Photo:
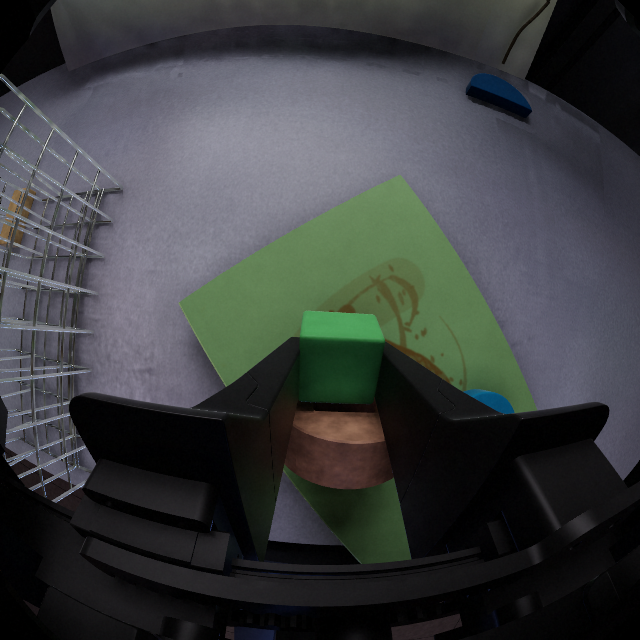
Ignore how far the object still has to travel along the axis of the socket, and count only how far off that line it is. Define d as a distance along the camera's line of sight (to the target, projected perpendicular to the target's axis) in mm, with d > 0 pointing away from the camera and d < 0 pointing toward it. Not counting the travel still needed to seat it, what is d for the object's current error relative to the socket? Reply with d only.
-3.5

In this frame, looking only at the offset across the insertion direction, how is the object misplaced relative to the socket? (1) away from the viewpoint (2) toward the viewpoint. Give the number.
2

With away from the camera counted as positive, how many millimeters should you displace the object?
3.5 mm

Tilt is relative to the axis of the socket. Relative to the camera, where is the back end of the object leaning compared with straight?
Toward the camera

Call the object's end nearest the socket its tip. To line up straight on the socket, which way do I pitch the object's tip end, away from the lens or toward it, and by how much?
Toward the lens, 11°

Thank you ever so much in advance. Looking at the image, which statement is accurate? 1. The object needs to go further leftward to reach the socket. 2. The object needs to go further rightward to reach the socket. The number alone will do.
2

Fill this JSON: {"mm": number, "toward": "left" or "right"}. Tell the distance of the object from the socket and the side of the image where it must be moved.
{"mm": 5.7, "toward": "right"}
